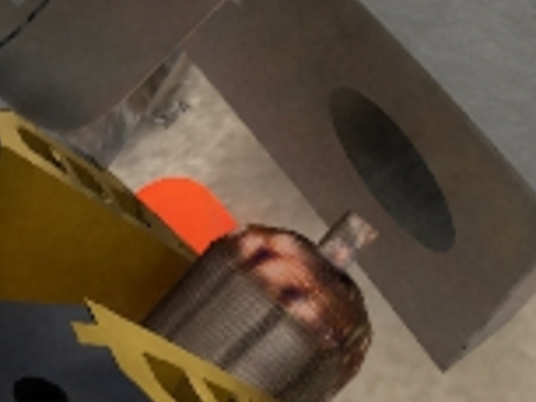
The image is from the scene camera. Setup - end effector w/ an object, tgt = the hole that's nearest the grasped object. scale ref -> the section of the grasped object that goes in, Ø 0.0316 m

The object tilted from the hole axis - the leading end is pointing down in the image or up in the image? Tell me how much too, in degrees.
up, 12°

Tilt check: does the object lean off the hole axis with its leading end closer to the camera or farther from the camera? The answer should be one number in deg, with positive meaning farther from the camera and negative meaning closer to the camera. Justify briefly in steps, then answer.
If it were straight, the object would be seen about 75° from end-on
It's seen about 92° from end-on
Its tail end leans 92 - 75 = 17° farther from the camera, so its leading end points closer to the camera
So: -17

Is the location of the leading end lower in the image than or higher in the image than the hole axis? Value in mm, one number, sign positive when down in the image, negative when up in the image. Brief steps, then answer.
Leading end at (364, 220), hole at (389, 170)
Gap along the axis ≈ 7.2 mm
Pushed straight in, it lands at (396, 197)
Its miss has a component of 25.8 px down in the image
Scale that way ≈ 5.85 px/mm
Offset = 25.8 / 5.85 = 4.4 mm
So: +4.4

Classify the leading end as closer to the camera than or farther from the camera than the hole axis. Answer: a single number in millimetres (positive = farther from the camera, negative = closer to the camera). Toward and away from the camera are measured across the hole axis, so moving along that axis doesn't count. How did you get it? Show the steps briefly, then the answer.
Leading end at (364, 220), hole at (389, 170)
Gap along the axis ≈ 7.2 mm
Pushed straight in, it lands at (396, 197)
Its miss has a component of 9.0 px farther from the camera
Scale that way ≈ 1.76 px/mm
Offset = 9.0 / 1.76 = 5.1 mm
So: +5.1

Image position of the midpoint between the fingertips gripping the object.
(269, 374)

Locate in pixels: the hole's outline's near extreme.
(416, 149)

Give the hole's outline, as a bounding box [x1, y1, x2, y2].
[328, 85, 454, 253]

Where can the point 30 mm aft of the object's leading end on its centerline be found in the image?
(248, 344)

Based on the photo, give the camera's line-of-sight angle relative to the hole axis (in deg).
72°

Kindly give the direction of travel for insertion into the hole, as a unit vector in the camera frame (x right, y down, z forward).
[0.82, -0.57, 0.08]

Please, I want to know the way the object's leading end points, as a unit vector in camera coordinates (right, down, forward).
[0.66, -0.73, -0.19]

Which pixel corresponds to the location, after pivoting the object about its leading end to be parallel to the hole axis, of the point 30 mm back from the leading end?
(221, 321)
